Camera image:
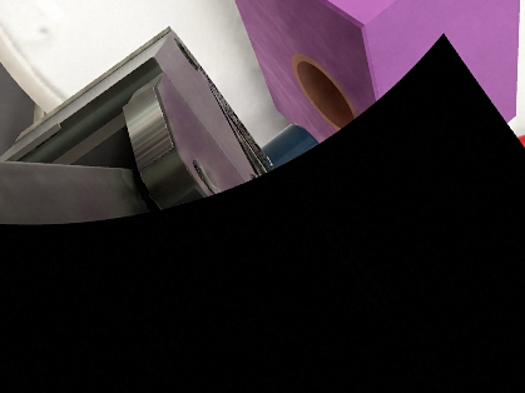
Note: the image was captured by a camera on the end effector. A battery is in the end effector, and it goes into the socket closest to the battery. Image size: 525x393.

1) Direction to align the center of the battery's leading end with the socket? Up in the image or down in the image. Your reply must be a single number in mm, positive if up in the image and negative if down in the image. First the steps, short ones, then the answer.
Leading end at [313, 148], socket at [325, 96]
Gap along the axis ≈ 8.8 mm
Pushed straight in, it lands at [344, 123]
Its miss has a component of 32.3 px down in the image
Scale that way ≈ 4.68 px/mm
Offset = 32.3 / 4.68 = 6.9 mm
Final answer: 6.9
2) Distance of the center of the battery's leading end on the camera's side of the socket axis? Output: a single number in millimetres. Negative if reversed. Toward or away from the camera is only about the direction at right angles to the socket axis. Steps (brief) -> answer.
Leading end at [313, 148], socket at [325, 96]
Gap along the axis ≈ 8.8 mm
Pushed straight in, it lands at [344, 123]
Its miss has a component of 1.8 px farther from the camera
Scale that way ≈ 1.48 px/mm
Offset = 1.8 / 1.48 = 1.2 mm
Final answer: -1.2
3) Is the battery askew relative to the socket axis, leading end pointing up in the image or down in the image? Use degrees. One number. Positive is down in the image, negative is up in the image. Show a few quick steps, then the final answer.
Leading end at [313, 148]
10 mm back along its center line: [277, 176]
If it were straight, that would be at [277, 177]
The difference has a component of 0.6 px up in the image
At about 4.78 px/mm, that's 0.6 / 4.78 = 0.1 mm
Its tail end leans asin(0.1 / 10) = 1° that way, so its leading end points down in the image
Final answer: 1
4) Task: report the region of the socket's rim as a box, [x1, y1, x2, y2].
[297, 61, 355, 131]
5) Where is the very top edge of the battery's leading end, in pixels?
[293, 122]
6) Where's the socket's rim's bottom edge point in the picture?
[352, 130]
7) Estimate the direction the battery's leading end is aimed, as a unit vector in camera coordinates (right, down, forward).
[0.77, -0.60, 0.20]
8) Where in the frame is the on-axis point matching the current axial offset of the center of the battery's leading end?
[294, 121]
